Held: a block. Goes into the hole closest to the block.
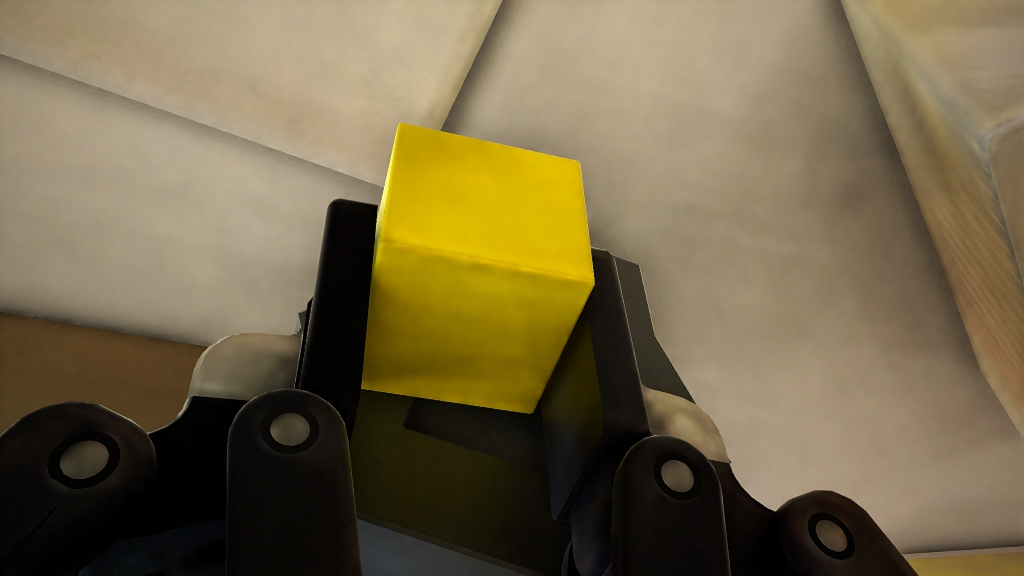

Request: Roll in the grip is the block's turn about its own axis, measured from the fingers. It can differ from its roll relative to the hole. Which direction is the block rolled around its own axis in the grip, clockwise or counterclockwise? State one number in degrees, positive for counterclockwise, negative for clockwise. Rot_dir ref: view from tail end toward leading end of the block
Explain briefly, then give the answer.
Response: Across its leading end, its midline runs from (358, 317) to (531, 349)
Square in the fingers, that would run from (357, 320) to (531, 346)
So it's rolled about 3° clockwise
Answer: -3
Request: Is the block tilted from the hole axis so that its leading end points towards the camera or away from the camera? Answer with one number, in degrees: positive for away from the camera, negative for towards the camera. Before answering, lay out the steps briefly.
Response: Leading end at (446, 334)
20 mm back along its center line: (476, 244)
If it were straight, that would be at (478, 242)
The difference has a component of 2.2 px towards the camera
At about 3.95 px/mm, that's 2.2 / 3.95 = 0.6 mm
Its tail end leans asin(0.6 / 20) = 2° that way, so its leading end points away from the camera
Answer: 2
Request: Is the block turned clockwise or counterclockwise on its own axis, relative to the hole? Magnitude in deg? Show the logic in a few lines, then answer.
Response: Across its leading end, its midline runs from (358, 317) to (531, 349)
Matched to the hole, that would run from (362, 305) to (530, 362)
So it's rolled about 12° counterclockwise
Answer: Counterclockwise, 12°
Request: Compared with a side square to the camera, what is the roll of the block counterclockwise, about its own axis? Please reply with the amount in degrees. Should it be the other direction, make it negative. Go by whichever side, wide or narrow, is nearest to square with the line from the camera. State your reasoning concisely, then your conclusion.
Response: Across its leading end, its midline runs from (358, 317) to (531, 349)
Square to the camera, that would run from (361, 306) to (530, 360)
So it's rolled about 11° counterclockwise
Answer: 11
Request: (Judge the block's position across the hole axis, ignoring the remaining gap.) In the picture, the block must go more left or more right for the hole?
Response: More right
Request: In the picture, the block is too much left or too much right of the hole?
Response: Too much left
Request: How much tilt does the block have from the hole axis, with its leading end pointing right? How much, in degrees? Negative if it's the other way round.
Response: 0
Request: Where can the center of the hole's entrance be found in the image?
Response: (518, 386)
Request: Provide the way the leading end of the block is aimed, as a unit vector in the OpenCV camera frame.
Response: [-0.27, 0.71, 0.65]
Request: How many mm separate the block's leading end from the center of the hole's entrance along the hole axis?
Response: 7.9 mm
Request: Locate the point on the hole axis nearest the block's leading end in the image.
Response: (532, 355)
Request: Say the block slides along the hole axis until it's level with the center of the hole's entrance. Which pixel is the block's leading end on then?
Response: (435, 365)
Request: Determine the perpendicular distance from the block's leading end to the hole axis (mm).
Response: 14.9 mm
